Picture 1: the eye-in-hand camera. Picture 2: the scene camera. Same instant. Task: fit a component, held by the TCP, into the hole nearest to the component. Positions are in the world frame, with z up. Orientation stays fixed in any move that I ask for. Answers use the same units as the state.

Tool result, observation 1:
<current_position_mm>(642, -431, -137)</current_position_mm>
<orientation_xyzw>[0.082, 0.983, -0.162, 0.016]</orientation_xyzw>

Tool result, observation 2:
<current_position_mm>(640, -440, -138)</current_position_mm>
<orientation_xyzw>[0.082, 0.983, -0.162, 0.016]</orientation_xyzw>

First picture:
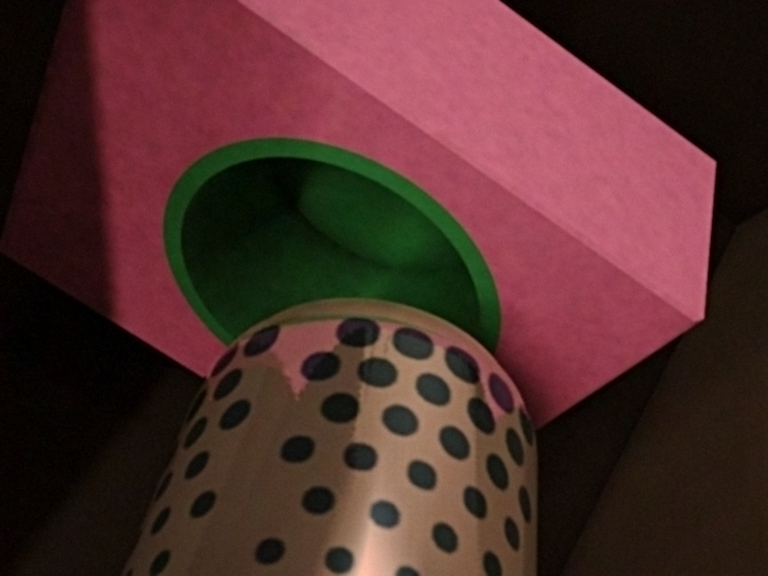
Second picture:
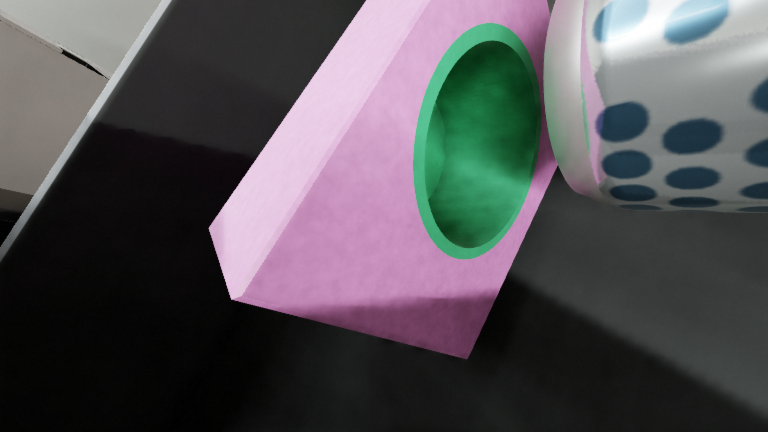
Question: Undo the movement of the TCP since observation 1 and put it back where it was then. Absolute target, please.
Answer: (642, -431, -137)
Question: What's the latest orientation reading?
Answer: [0.082, 0.983, -0.162, 0.016]
